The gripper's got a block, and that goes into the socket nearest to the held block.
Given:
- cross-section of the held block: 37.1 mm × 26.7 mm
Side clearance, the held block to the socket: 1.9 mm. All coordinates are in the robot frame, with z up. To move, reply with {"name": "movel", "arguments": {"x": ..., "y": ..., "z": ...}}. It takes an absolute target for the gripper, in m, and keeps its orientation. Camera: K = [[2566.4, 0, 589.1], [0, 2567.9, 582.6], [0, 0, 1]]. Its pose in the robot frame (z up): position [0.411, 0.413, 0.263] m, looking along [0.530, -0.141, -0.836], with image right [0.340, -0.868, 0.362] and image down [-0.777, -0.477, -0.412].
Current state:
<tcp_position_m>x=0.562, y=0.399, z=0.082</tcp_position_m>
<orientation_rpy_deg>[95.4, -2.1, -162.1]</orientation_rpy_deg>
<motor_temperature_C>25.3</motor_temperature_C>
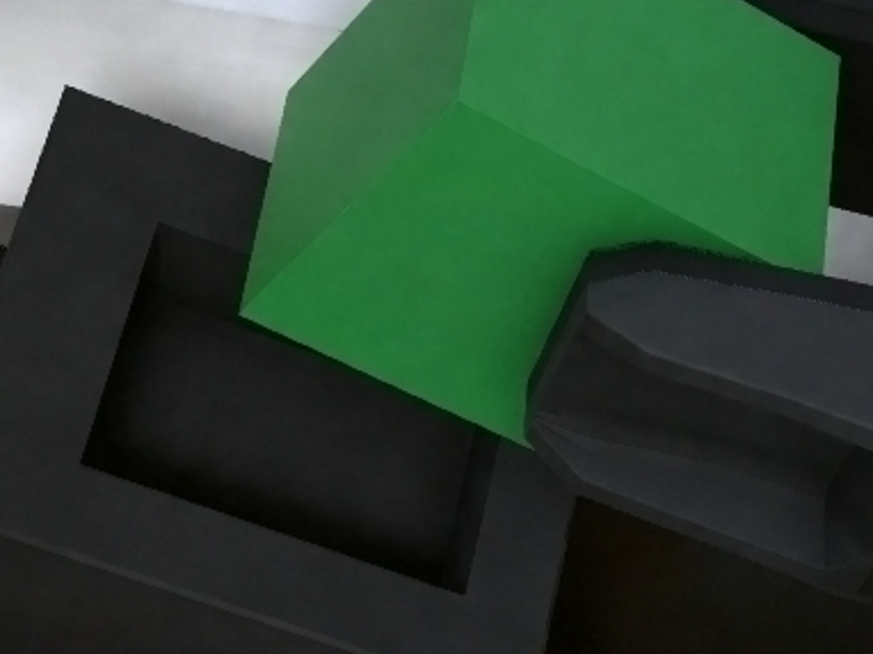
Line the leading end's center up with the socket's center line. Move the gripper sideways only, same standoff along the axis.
{"name": "movel", "arguments": {"x": 0.558, "y": 0.403, "z": 0.082}}

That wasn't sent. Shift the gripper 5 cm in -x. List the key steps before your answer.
Now at x=0.562, y=0.399, z=0.082
Move by x=-0.050, y=0.000, z=0.000
x: 0.562 - 0.050 = 0.512
y: 0.399 + 0.000 = 0.399
z: 0.082 + 0.000 = 0.082
=> {"name": "movel", "arguments": {"x": 0.512, "y": 0.399, "z": 0.082}}
